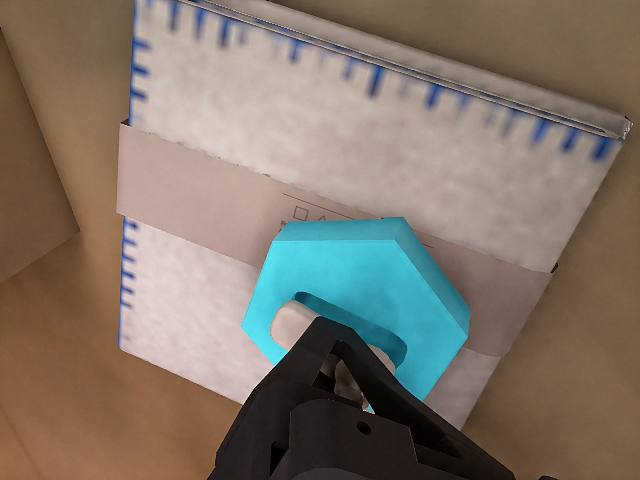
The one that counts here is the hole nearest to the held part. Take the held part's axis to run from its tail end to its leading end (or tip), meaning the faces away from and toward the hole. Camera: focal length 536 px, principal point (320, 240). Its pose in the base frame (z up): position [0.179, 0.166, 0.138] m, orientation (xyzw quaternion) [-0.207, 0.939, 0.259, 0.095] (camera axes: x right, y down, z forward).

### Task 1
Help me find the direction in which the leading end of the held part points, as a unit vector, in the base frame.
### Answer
[-0.14, 0.04, -0.99]

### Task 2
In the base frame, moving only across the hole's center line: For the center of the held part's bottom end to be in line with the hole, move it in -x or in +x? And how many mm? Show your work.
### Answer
Move right ≈ 1.6 mm, along [-1.00, -0.07, 0.00]
Move away from the camera ≈ 0.3 mm, along [-0.07, 1.00, 0.00]
x: 1.6 × -1.0 + 0.3 × -0.07 = -1.6 mm
Final answer: 1.6 mm -x

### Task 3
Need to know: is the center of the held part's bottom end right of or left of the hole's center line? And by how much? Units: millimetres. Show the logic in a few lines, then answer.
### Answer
Leading end at (335, 344), hole at (345, 332)
Gap along the axis ≈ 8.6 mm
Pushed straight in, it lands at (341, 330)
Its miss has a component of 4.4 px left
Scale that way ≈ 2.72 px/mm
Offset = 4.4 / 2.72 = 1.6 mm
Final answer: 1.6 mm left

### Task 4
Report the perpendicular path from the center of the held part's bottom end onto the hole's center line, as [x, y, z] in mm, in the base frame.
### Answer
[-1.6, 0.2, 0.0]

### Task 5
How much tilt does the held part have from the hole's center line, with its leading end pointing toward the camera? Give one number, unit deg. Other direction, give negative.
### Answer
-3

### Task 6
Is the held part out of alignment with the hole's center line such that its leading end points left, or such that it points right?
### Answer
Right

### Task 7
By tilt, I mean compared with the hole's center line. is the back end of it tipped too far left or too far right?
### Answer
left

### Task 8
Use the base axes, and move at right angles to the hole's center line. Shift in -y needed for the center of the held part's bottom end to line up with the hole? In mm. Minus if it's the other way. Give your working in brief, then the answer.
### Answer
Move right ≈ 1.6 mm, along [-1.00, -0.07, 0.00]
Move away from the camera ≈ 0.3 mm, along [-0.07, 1.00, 0.00]
y: 1.6 × -0.07 + 0.3 × 1.0 = 0.2 mm
Final answer: -0.2

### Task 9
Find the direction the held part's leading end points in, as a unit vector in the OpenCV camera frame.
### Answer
[0.39, -0.35, 0.85]

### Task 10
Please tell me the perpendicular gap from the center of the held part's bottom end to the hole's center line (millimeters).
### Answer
1.7

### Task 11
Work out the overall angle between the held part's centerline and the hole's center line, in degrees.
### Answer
8
